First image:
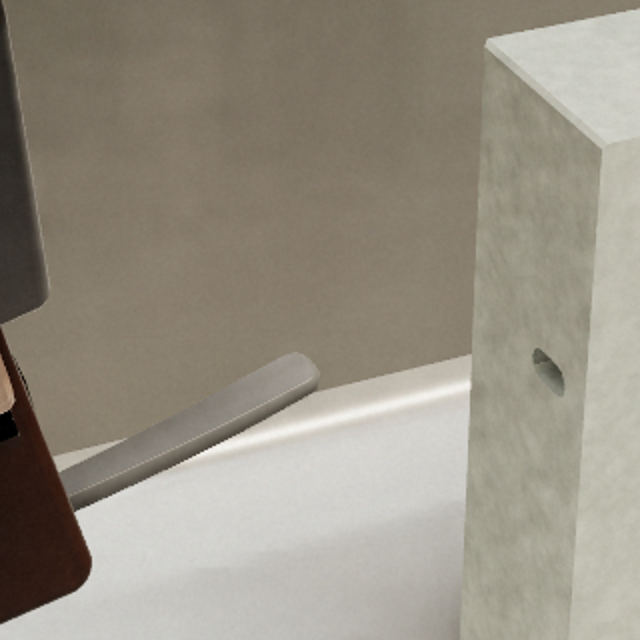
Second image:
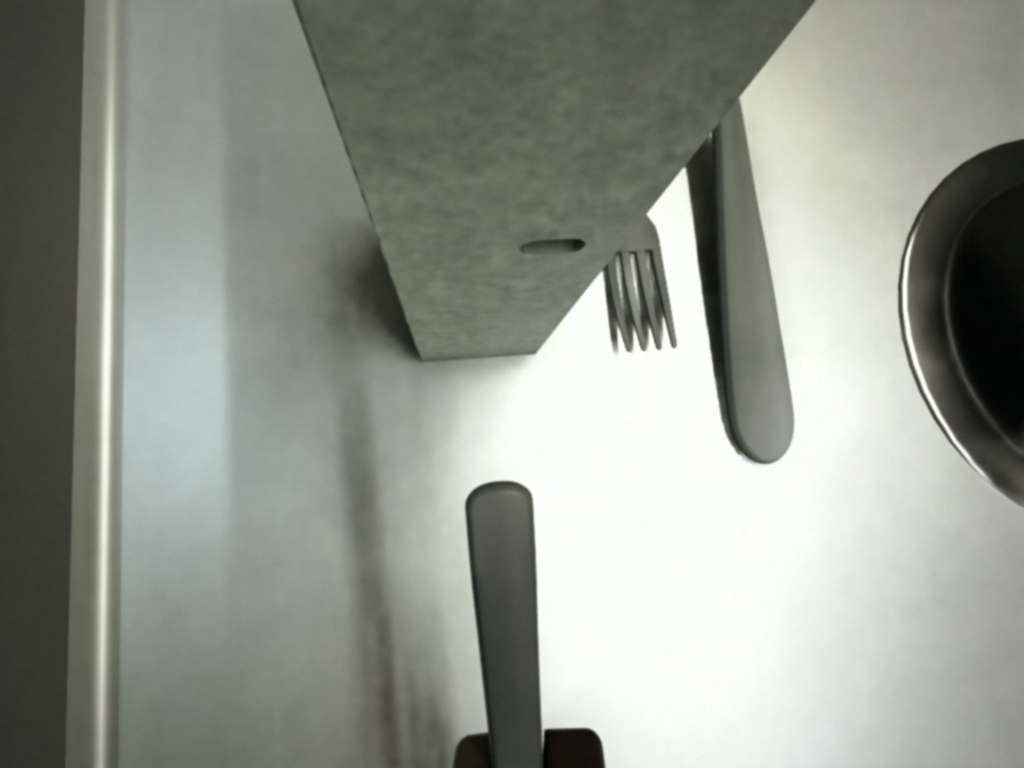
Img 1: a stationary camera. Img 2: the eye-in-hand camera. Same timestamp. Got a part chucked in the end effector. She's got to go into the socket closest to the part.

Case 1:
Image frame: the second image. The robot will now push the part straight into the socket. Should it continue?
No. Swing the part's tail end 3° right and 17° closer to the camera, pivoting on its leading end. Shift the part 8.5 mm right and 3.9 mm farther from the camera. Then guide it straight in.
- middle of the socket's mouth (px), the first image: (548, 372)
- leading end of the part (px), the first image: (314, 365)
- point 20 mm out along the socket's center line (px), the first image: (395, 410)
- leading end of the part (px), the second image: (497, 482)
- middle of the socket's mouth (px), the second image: (552, 246)
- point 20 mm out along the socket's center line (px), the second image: (571, 417)
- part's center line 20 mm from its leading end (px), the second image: (509, 655)
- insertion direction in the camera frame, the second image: [-0.09, -0.99, 0.13]
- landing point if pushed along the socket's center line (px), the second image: (476, 241)
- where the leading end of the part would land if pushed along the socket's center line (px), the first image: (513, 317)
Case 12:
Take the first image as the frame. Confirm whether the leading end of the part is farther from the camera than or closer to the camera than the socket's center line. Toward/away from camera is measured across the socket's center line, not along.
farther
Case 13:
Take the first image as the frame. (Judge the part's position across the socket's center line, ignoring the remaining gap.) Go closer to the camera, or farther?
Closer.
